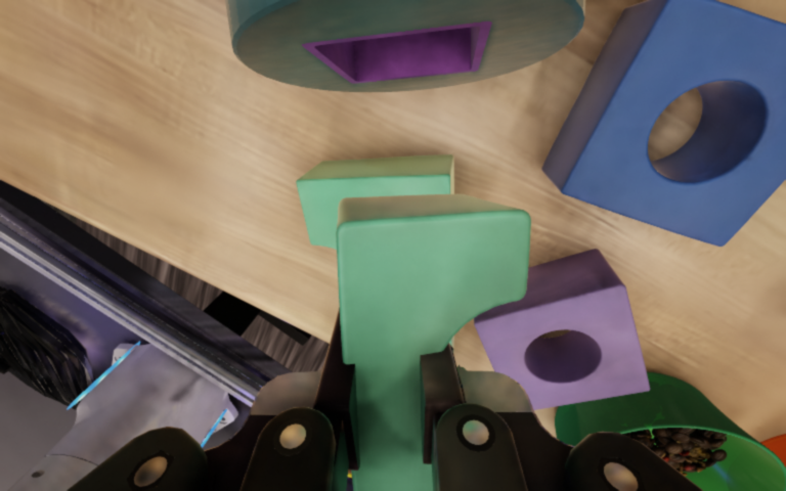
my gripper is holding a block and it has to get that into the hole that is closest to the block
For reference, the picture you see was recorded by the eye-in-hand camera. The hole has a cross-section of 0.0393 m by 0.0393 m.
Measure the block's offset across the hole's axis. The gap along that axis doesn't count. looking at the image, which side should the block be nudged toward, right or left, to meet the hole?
left
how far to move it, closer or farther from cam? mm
farther, 25.7 mm
